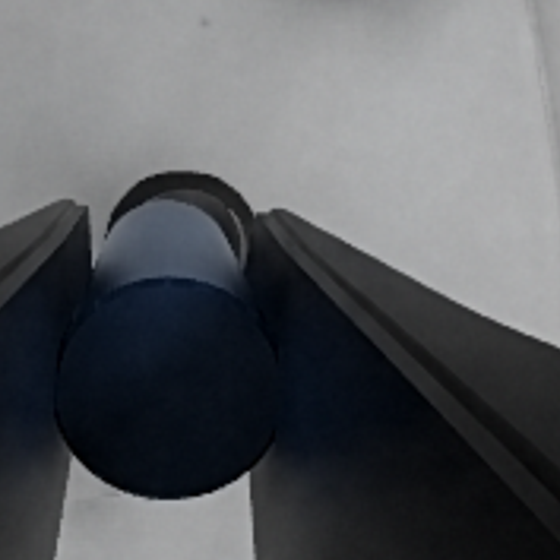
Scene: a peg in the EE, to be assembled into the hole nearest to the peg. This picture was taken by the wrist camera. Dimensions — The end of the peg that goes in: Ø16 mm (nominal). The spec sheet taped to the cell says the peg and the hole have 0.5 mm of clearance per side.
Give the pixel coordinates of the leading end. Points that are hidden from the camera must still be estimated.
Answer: (166,264)
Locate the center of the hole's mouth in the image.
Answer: (184,251)
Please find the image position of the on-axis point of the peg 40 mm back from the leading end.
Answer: (168,356)
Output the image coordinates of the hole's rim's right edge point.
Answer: (247,251)
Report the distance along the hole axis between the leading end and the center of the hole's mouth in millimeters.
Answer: Hard to tell when looking along the axis: about 9 to 22 mm. A look from the side would help.
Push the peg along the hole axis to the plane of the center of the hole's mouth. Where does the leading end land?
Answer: (164,253)
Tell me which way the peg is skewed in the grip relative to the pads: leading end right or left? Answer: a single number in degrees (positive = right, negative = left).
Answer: 0
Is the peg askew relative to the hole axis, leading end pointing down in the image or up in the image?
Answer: Up
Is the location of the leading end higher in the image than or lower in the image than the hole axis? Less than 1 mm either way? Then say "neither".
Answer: neither
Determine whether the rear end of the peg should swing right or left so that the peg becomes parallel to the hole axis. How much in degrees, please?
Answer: Right, 1 degree
